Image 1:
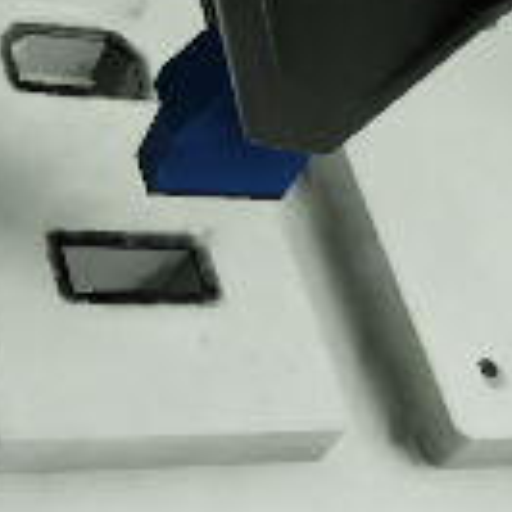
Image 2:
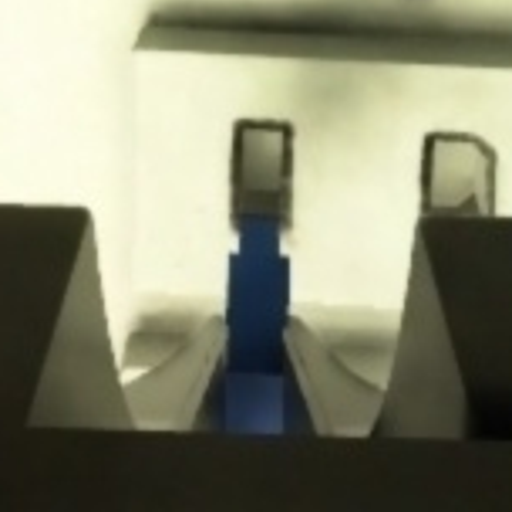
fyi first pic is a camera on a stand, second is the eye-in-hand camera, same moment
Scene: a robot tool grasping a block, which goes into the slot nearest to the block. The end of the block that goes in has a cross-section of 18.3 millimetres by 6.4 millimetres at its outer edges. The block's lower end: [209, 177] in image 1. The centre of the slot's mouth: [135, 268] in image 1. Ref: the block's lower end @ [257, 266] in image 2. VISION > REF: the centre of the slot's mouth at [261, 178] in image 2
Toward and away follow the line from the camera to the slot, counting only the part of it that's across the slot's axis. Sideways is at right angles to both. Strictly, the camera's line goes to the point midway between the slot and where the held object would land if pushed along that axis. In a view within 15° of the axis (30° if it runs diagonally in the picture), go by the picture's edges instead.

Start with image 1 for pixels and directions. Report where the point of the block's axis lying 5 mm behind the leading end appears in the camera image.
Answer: [224, 150]

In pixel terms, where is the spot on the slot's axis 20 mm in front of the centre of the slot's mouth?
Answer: [194, 171]

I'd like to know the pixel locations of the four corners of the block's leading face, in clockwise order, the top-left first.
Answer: [134, 153], [268, 161], [282, 201], [147, 194]

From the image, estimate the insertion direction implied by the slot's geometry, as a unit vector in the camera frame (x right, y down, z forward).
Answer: [-0.37, 0.56, 0.74]

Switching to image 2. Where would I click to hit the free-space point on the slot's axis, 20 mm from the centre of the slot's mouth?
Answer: [257, 257]

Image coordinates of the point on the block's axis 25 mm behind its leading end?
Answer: [254, 397]

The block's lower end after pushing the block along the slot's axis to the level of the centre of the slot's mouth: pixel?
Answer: [260, 190]

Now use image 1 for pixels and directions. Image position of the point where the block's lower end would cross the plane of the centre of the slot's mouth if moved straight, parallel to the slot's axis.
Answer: [152, 268]

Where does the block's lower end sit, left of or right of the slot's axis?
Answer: Right

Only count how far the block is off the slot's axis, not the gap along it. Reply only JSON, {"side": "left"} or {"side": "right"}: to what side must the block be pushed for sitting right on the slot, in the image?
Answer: {"side": "left"}

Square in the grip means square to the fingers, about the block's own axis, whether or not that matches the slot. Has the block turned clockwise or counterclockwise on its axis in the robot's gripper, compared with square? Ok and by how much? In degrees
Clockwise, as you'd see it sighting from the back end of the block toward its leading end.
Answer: Clockwise, 2.0 degrees

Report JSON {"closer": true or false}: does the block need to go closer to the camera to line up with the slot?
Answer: {"closer": true}

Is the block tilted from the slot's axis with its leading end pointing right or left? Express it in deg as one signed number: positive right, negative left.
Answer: 1.7

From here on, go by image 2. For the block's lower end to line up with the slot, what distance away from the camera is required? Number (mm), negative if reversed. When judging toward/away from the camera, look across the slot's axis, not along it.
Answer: -2
